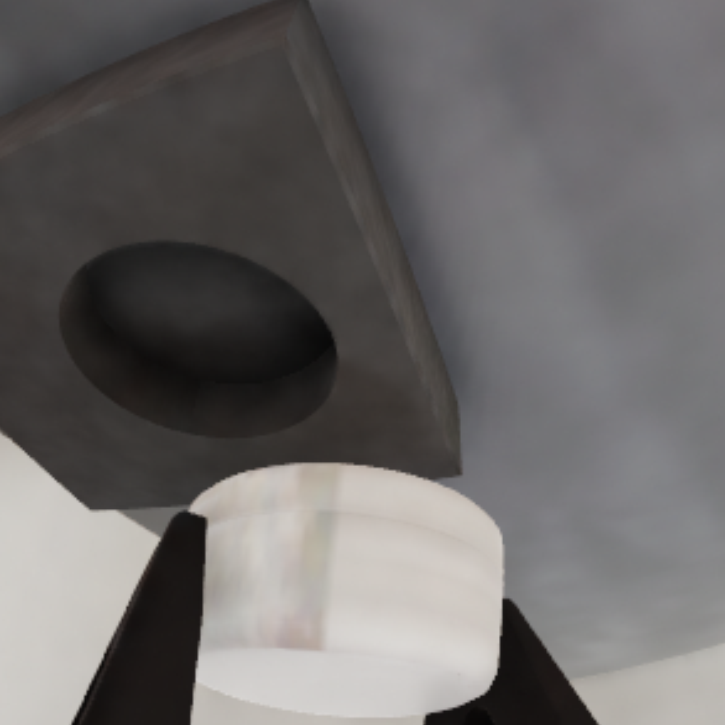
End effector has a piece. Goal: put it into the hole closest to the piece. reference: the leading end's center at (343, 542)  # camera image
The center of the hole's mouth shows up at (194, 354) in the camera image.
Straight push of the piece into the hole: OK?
No. Shift the piece 25.2 mm to the left and 4.4 mm nearer to the camera. Then guide it straight in.
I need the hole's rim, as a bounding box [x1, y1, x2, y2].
[59, 241, 337, 438]
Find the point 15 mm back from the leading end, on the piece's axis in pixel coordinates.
(333, 648)
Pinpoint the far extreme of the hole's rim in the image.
(192, 434)
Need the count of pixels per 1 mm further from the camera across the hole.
4.3
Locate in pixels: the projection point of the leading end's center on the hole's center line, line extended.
(155, 494)
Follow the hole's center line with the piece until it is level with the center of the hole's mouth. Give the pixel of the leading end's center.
(354, 401)
